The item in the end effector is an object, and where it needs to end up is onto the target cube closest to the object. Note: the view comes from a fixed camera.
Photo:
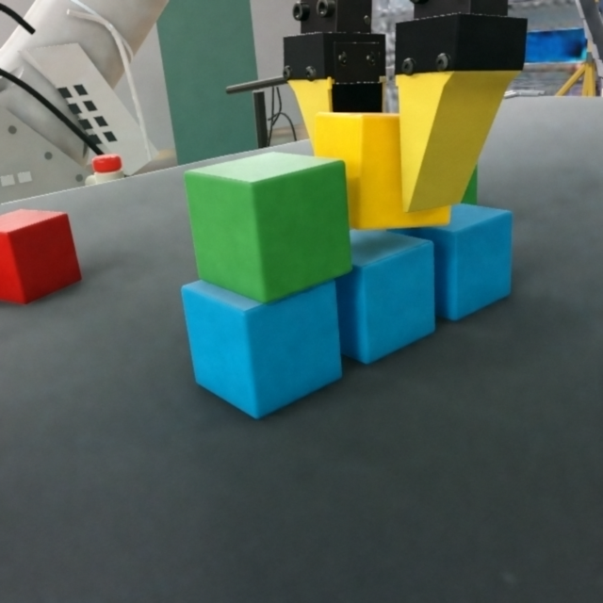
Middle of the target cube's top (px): (363, 244)
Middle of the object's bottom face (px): (378, 219)
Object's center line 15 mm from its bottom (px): (381, 167)
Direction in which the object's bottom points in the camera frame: [-0.02, 0.96, 0.29]
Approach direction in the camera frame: [0.09, 0.93, 0.37]
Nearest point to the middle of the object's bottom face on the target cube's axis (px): (361, 220)
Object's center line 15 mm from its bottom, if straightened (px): (376, 168)
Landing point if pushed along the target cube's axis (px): (379, 243)
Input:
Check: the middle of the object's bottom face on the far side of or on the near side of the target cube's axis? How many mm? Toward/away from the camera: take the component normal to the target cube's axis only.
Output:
0 mm
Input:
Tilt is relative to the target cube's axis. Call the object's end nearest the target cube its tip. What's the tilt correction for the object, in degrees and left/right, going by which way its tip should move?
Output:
6° right
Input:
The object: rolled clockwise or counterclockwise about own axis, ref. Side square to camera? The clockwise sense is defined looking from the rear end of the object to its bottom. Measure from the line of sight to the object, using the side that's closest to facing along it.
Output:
Counterclockwise
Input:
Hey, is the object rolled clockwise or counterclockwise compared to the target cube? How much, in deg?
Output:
Clockwise, 17°
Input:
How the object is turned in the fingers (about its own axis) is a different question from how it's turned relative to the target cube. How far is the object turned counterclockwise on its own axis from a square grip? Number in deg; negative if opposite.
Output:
-16
